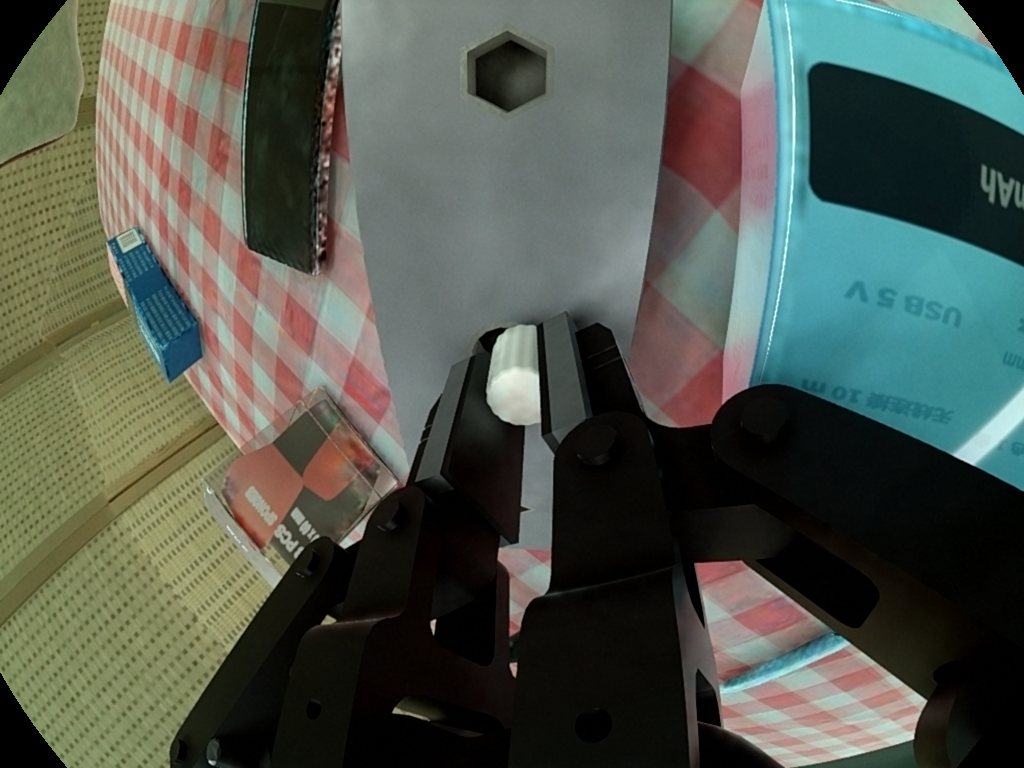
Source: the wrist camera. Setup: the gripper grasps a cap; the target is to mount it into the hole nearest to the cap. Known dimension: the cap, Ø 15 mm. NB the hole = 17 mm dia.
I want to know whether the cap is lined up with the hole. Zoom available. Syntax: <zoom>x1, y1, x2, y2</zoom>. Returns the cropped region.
<zoom>410, 240, 620, 450</zoom>
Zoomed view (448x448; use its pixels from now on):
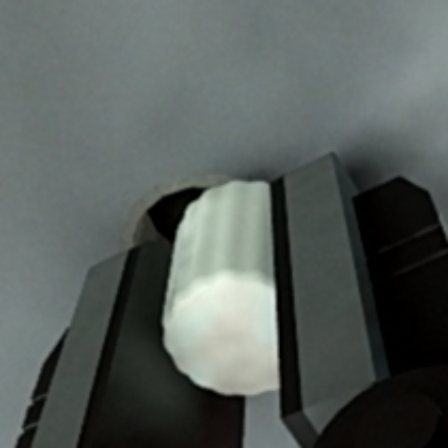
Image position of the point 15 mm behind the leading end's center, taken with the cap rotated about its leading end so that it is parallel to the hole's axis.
x=242, y=325
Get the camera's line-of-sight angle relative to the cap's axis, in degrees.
30.5°
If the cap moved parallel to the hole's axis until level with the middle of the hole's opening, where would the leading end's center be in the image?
x=247, y=225
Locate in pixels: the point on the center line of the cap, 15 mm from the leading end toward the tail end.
x=241, y=318
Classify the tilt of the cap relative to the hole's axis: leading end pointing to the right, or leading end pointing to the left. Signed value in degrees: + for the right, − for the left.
0.5
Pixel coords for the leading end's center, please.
x=247, y=238
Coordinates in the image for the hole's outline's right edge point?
x=281, y=257
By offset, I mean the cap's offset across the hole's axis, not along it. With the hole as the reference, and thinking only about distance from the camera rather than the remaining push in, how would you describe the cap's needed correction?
Further from the camera
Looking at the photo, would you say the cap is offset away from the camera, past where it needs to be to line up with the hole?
No
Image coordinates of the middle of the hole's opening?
x=206, y=250
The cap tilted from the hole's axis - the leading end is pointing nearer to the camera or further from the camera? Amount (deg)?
Further, 3.4°
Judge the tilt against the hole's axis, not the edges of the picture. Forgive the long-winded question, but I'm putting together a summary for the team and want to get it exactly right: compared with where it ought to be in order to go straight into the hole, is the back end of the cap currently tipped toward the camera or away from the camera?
Toward
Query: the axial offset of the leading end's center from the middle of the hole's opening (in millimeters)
2.6 mm
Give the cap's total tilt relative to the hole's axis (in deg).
3.4°
